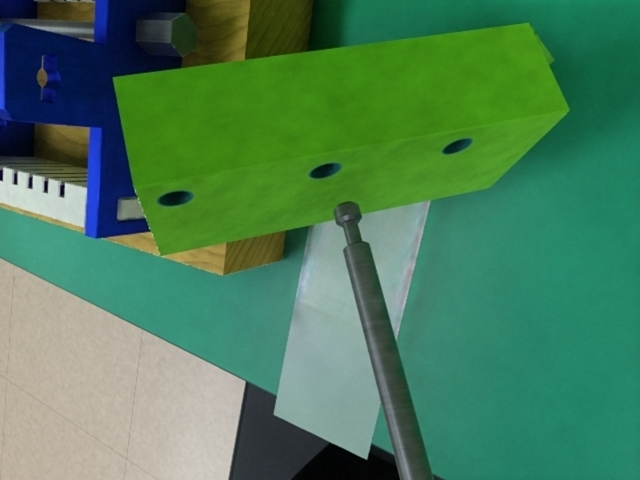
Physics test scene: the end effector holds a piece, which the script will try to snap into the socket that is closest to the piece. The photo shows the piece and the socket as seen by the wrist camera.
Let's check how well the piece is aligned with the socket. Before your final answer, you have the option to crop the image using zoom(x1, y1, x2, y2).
zoom(150, 120, 410, 380)
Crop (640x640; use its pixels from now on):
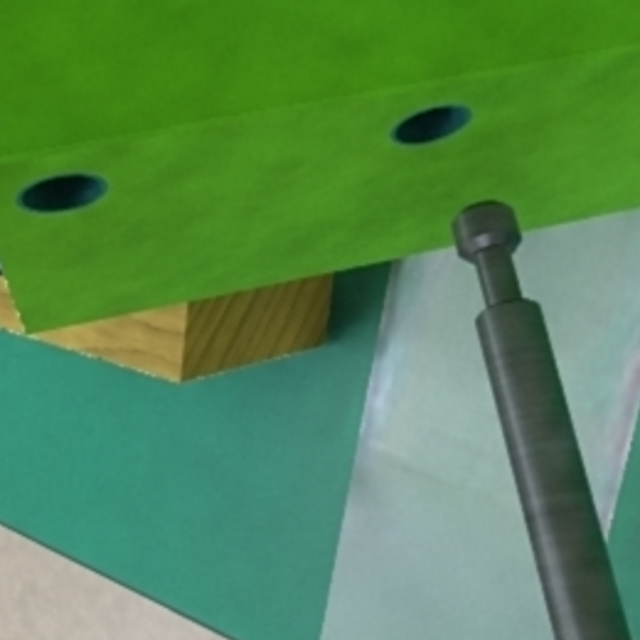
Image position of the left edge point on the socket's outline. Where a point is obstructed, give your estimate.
[395, 136]
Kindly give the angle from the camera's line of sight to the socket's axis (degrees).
67 degrees
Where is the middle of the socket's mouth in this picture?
[431, 125]
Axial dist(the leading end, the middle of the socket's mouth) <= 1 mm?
No
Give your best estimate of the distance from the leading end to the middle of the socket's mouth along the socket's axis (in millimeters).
7.1 mm
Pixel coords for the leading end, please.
[480, 211]
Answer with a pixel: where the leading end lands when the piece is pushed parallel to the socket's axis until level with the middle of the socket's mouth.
[458, 141]
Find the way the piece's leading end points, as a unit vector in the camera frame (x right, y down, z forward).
[-0.21, -0.91, 0.37]
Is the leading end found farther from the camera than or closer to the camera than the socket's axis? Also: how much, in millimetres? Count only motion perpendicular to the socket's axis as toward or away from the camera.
Farther, 5.5 mm
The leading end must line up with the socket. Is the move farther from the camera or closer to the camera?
Closer
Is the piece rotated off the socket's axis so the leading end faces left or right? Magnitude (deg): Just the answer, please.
Right, 2 degrees
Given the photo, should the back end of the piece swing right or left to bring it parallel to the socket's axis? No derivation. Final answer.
Right
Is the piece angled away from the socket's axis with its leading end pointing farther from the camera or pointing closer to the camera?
Farther
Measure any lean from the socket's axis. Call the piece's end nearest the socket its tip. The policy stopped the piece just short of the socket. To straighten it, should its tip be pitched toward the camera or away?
Its tip should be pitched toward the camera.
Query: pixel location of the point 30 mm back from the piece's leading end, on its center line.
[565, 533]
